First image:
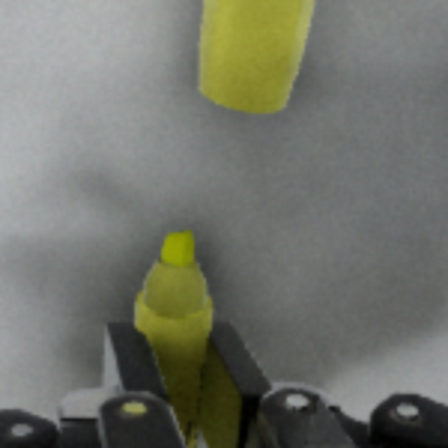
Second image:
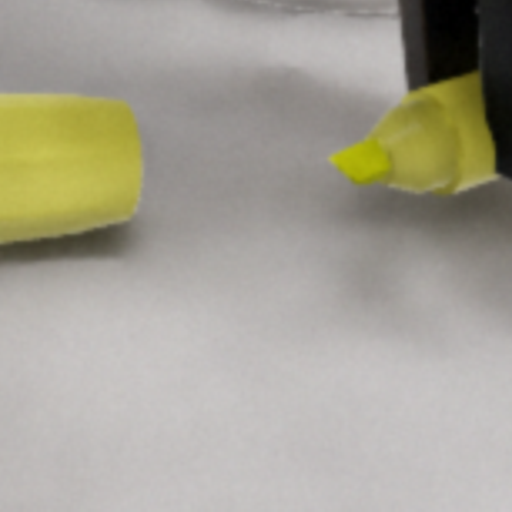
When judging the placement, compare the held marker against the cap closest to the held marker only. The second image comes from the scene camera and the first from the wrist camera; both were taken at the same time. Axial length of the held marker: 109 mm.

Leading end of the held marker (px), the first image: [181, 228]
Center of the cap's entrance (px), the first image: [242, 95]
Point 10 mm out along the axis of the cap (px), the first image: [232, 144]
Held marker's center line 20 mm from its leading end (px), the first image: [175, 319]
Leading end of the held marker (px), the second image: [335, 169]
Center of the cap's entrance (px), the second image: [123, 159]
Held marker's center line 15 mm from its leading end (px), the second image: [421, 141]
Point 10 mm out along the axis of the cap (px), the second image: [193, 155]
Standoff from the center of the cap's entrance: 29 mm
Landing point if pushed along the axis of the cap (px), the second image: [138, 183]
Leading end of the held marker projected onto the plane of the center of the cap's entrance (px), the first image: [206, 91]
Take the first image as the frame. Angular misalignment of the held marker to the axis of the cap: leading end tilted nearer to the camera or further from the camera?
Further
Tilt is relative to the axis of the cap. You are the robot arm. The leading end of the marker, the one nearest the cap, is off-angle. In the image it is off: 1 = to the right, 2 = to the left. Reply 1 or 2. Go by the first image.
2
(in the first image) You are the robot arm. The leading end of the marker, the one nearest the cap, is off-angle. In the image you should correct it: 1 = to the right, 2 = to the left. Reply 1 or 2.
1
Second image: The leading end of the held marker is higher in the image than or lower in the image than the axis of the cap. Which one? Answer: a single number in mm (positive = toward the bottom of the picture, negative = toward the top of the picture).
3
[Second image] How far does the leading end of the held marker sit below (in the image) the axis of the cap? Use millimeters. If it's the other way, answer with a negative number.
3
